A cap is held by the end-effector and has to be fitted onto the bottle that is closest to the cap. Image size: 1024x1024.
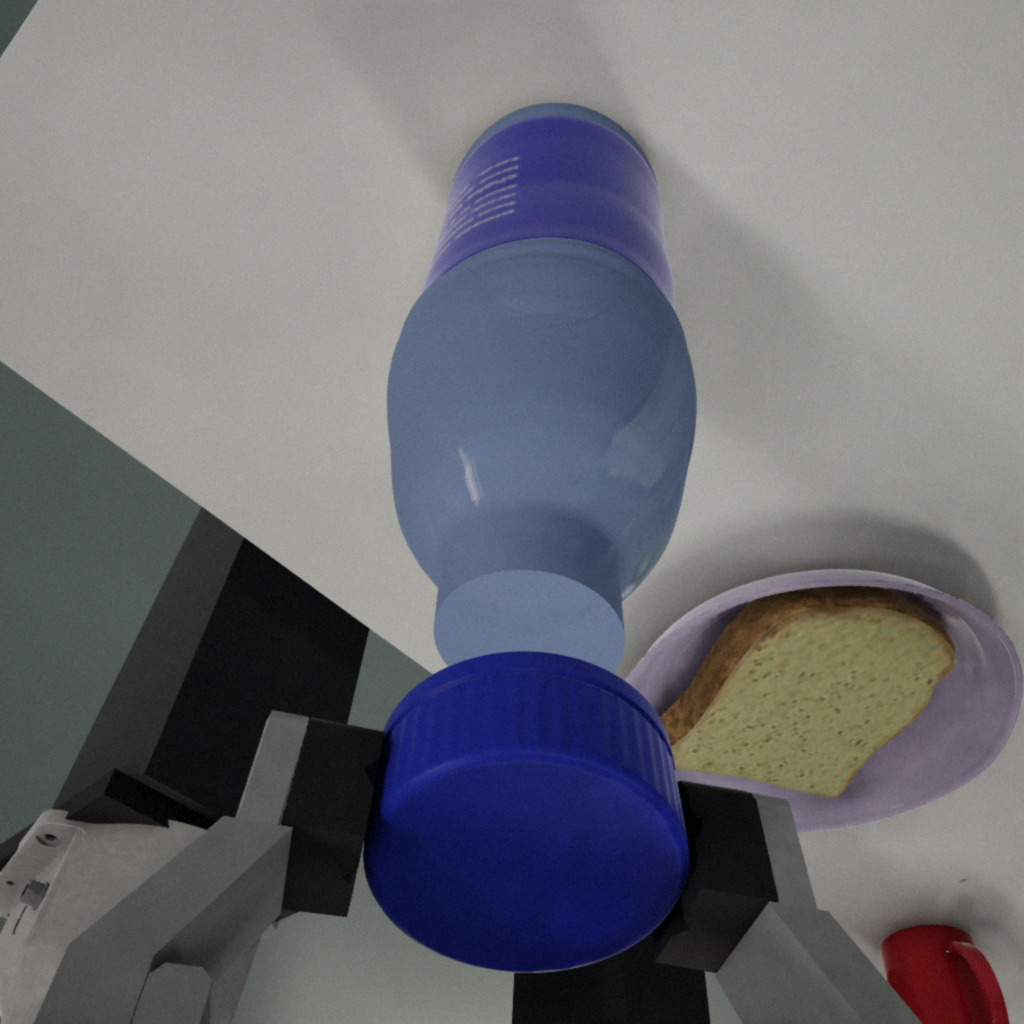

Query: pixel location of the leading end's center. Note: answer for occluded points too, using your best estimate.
(524, 767)

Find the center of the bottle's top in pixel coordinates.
(528, 641)

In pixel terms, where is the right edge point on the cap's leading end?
(670, 771)

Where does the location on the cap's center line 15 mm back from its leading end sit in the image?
(524, 854)

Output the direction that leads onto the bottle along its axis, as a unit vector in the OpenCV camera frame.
[0.05, -0.64, 0.77]

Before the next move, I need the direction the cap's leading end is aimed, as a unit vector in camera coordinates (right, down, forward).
[0.01, -0.47, 0.88]

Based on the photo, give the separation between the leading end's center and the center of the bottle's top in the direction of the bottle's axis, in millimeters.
35.4 mm

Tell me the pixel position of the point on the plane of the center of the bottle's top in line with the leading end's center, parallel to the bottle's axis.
(532, 586)

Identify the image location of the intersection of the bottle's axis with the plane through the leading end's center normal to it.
(519, 820)

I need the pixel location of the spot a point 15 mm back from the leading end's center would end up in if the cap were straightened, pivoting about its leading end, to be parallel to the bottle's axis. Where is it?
(519, 869)

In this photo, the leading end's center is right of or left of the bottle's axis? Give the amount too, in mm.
Right, 0.3 mm

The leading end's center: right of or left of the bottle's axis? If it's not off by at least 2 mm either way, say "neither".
neither

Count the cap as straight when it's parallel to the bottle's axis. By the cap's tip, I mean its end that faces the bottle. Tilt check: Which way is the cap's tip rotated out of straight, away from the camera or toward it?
The tip is rotated 12° away from the camera.

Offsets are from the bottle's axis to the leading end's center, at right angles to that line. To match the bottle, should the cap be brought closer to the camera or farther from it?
Farther

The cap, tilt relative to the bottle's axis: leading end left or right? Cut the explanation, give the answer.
Left

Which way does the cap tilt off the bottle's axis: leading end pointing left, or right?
Left
